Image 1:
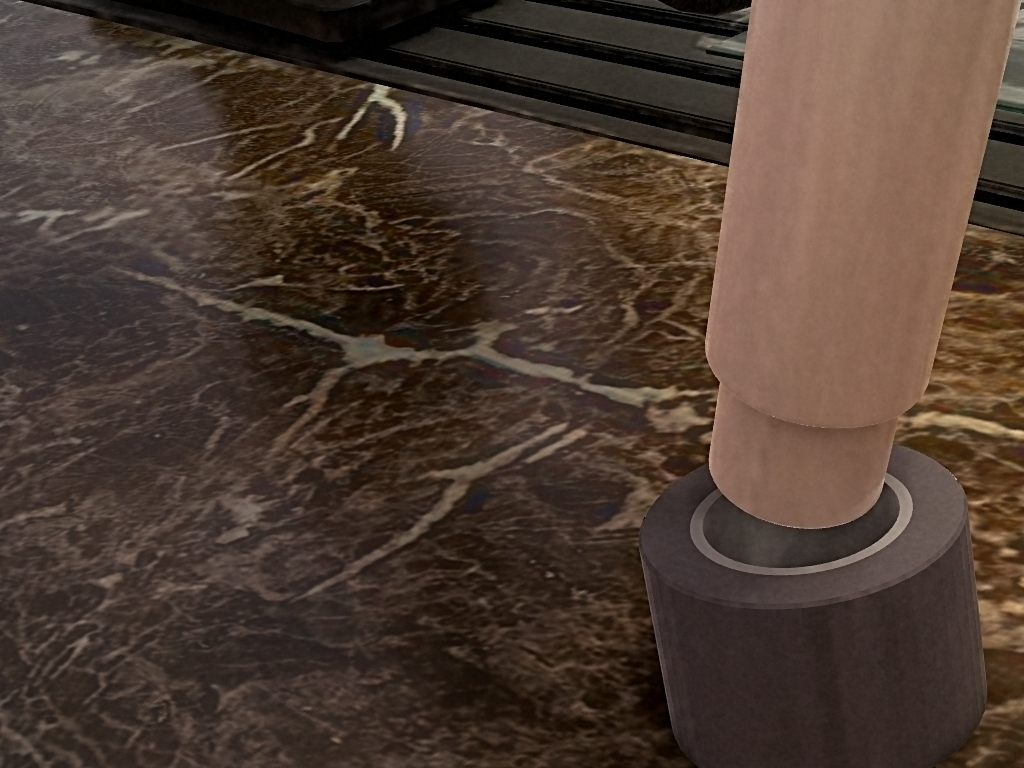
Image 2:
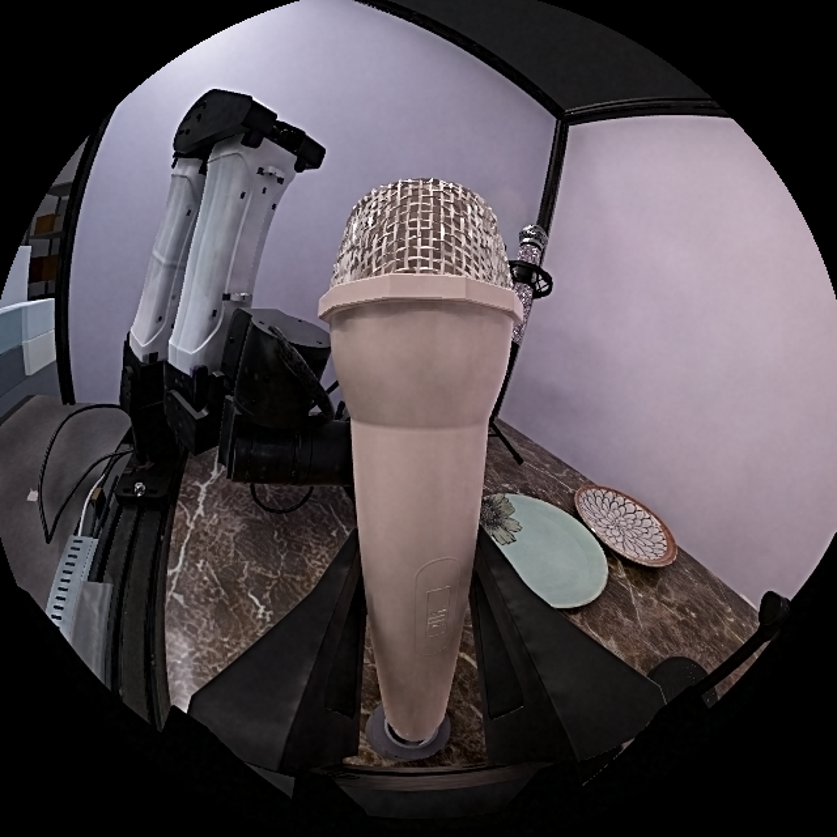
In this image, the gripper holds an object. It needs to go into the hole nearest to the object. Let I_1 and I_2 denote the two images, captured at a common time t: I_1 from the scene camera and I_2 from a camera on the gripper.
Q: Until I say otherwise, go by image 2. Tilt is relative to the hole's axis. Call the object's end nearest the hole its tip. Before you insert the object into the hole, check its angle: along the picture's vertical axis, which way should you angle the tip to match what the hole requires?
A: Up
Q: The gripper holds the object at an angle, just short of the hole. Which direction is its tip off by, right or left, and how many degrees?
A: Right, 12 degrees
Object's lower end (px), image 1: [794, 476]
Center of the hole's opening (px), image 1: [800, 515]
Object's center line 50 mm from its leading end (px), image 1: [850, 179]
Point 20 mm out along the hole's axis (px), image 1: [782, 394]
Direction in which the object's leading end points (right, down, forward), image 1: [-0.07, 0.81, 0.59]
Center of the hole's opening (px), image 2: [412, 725]
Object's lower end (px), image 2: [414, 724]
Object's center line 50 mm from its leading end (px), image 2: [415, 688]
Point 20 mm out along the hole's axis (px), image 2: [420, 720]
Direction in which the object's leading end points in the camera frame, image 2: [-0.01, 0.99, 0.16]
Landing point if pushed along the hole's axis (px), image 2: [412, 725]
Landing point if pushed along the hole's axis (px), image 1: [799, 514]
